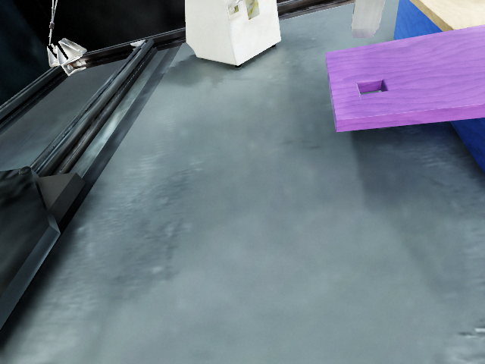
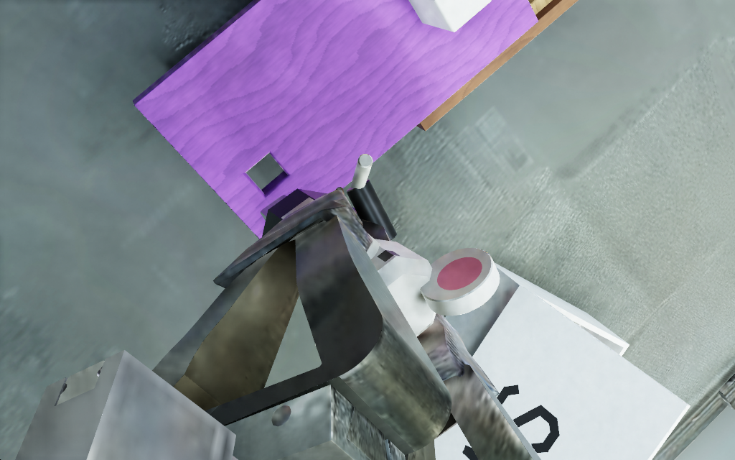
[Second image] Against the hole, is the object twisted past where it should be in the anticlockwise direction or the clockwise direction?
clockwise
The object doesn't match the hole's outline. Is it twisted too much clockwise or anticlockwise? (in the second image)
clockwise
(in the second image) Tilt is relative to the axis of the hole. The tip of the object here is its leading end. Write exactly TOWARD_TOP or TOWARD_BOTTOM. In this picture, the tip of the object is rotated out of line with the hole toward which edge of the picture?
TOWARD_BOTTOM
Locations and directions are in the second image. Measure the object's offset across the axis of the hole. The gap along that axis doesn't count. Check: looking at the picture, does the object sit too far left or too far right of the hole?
Too far left
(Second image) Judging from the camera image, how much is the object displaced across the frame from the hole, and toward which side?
4.0 mm toward the left
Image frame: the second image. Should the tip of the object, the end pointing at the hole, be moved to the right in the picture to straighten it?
Yes
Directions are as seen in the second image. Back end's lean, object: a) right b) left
a
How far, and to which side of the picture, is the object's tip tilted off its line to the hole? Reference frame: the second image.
5° to the left
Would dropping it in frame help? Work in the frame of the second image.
No
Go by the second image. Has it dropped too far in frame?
Yes
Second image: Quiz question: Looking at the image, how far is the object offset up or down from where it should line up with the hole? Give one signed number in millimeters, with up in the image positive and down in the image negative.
-4.8 mm
